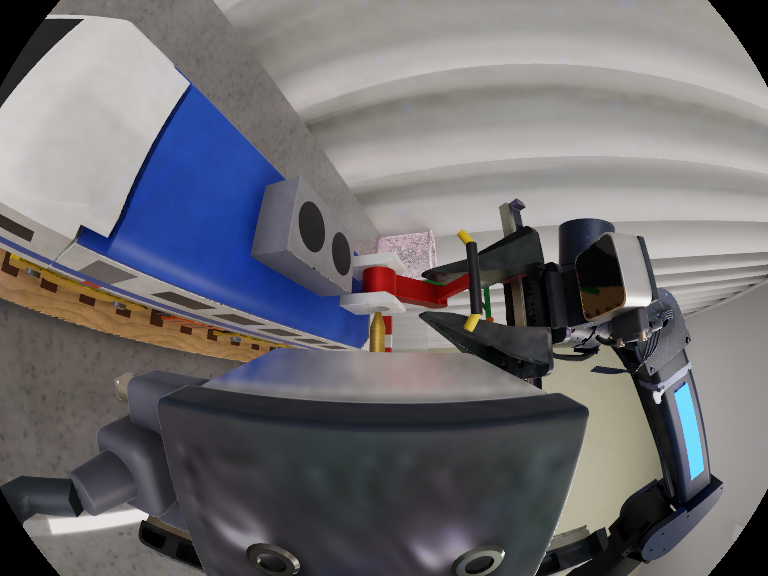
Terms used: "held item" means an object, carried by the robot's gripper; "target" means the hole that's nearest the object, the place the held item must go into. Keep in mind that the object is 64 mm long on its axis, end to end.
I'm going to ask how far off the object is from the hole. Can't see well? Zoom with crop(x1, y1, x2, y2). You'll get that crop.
crop(330, 280, 430, 380)
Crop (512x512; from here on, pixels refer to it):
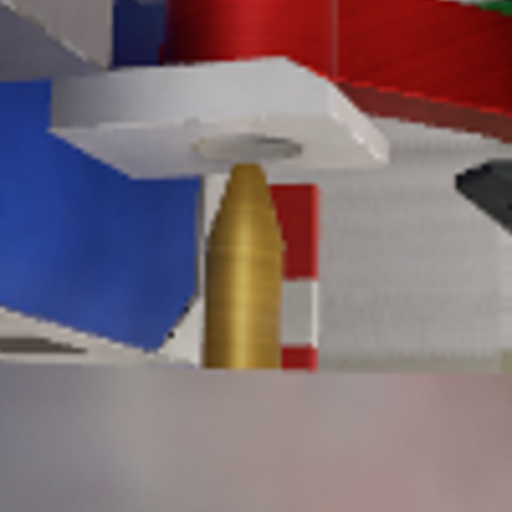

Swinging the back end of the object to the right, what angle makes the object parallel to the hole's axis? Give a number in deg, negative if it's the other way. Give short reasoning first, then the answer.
Leading end at [247, 166]
10 mm back along its center line: [244, 262]
If it were straight, that would be at [243, 262]
The difference has a component of 1.0 px to the right
At about 9.8 px/mm, that's 1.0 / 9.8 = 0.1 mm
Its back end leans asin(0.1 / 10) = 1° that way, so its leading end points to the left
Final answer: -1

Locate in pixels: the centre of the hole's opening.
[248, 147]

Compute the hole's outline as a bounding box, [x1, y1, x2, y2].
[199, 135, 298, 158]

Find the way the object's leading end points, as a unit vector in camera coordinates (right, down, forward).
[0.03, -0.96, 0.27]

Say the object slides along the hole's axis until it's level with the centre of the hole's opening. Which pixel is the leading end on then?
[247, 155]

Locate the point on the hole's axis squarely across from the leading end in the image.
[248, 158]
